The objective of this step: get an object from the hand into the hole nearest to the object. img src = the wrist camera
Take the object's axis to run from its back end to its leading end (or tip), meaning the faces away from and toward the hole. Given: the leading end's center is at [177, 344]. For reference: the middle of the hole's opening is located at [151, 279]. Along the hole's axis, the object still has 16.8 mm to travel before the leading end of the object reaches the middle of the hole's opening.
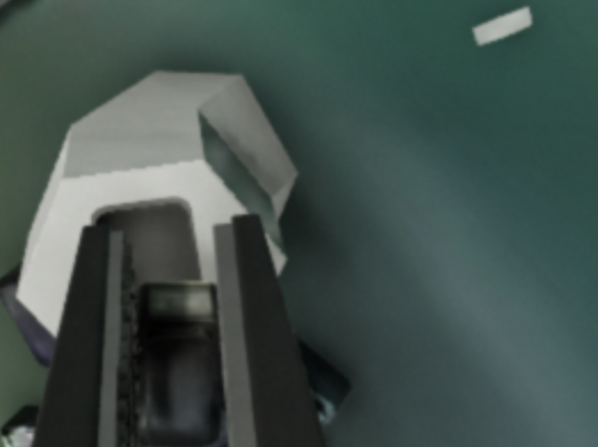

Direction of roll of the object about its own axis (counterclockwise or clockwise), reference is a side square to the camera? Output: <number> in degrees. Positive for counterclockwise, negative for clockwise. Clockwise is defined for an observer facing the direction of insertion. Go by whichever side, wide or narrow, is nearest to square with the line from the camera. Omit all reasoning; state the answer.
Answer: -2.2
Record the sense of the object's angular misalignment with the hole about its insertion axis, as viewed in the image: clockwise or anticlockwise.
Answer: clockwise
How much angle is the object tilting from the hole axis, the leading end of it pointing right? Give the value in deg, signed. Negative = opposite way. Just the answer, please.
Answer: +0.8
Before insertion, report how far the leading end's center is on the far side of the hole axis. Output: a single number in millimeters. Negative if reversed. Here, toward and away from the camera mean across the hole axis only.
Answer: +4
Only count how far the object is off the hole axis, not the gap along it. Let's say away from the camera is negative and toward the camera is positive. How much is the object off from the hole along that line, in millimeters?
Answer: -4 mm
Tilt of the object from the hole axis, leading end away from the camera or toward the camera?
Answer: toward
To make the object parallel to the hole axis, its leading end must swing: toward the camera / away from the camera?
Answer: away
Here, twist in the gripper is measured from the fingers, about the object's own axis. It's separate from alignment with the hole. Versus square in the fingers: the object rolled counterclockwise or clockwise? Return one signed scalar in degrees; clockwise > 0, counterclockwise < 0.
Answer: +5.0
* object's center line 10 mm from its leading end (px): [178, 381]
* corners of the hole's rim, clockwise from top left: [92, 214], [186, 201], [207, 341], [119, 353]
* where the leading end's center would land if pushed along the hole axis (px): [174, 297]
